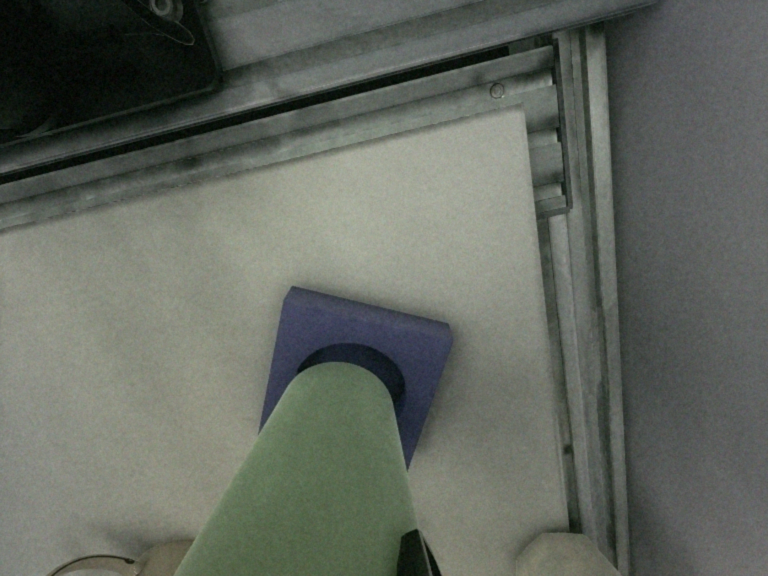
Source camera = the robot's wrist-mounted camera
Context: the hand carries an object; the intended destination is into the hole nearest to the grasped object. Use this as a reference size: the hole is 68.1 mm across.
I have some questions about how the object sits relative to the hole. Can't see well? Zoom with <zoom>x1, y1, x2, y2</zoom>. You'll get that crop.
<zoom>180, 176, 580, 576</zoom>
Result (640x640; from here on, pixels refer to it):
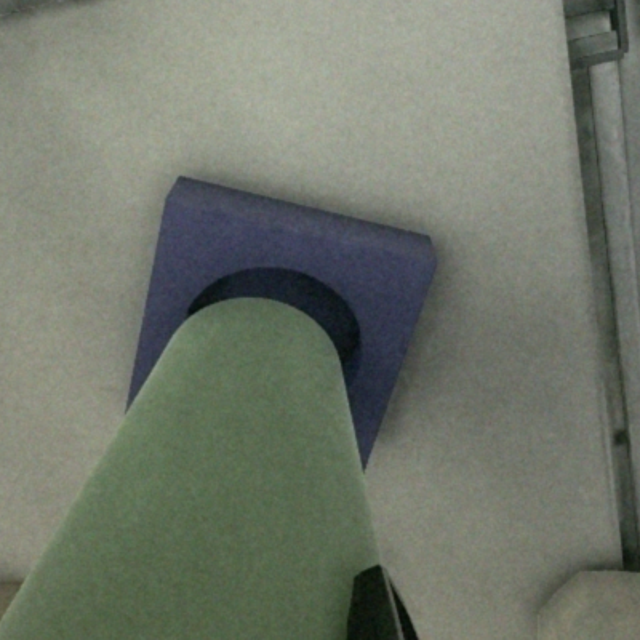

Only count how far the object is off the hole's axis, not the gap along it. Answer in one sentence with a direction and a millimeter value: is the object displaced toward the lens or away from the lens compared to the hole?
It is displaced 2 mm toward the lens.

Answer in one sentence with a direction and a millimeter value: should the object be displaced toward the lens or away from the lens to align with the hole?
It should be displaced 2 mm away from the lens.

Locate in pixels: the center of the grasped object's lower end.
(253, 371)

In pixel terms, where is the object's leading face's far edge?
(242, 440)

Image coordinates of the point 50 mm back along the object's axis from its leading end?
(233, 481)

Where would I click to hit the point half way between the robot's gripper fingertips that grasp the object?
(386, 633)

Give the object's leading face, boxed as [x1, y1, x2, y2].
[166, 295, 340, 441]

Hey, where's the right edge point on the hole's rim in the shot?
(360, 362)

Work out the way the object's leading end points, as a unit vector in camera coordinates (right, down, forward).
[0.01, -0.35, 0.94]

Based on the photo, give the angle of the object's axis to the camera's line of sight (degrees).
36.6 degrees

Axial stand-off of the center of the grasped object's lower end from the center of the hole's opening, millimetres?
18 mm

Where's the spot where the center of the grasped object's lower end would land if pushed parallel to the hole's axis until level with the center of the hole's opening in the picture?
(258, 342)
